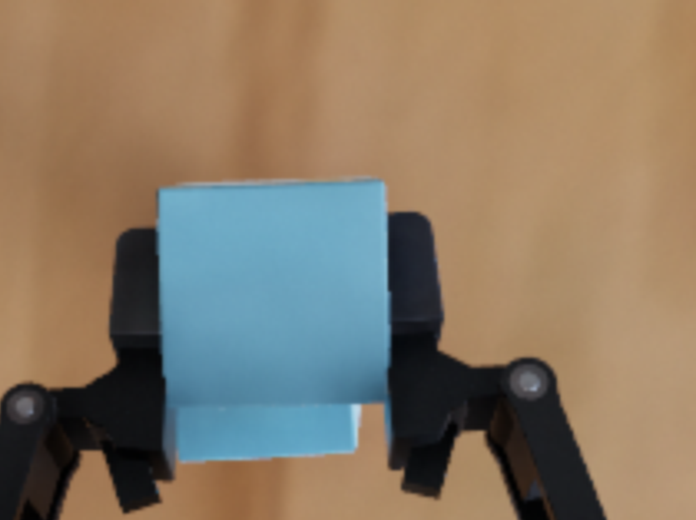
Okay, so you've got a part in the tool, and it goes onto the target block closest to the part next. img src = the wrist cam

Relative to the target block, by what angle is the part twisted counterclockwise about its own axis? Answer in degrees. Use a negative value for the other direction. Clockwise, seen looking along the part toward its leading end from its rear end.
-3.7
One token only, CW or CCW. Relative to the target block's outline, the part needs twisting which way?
CCW
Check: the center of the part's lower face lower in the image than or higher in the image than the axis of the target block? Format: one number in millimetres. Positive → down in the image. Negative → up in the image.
-17
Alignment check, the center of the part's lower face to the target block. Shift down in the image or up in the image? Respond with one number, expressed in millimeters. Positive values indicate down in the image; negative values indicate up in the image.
17
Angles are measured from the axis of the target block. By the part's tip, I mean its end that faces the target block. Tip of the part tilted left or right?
Left
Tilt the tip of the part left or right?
Right
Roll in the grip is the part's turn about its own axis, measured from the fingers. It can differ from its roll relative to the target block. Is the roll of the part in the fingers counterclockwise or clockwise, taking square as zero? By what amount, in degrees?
Clockwise, 1.3 degrees
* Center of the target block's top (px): (258, 372)
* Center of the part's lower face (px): (279, 272)
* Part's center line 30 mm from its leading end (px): (273, 297)
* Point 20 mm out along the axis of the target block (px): (242, 399)
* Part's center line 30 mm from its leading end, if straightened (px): (257, 296)
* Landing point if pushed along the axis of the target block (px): (281, 270)
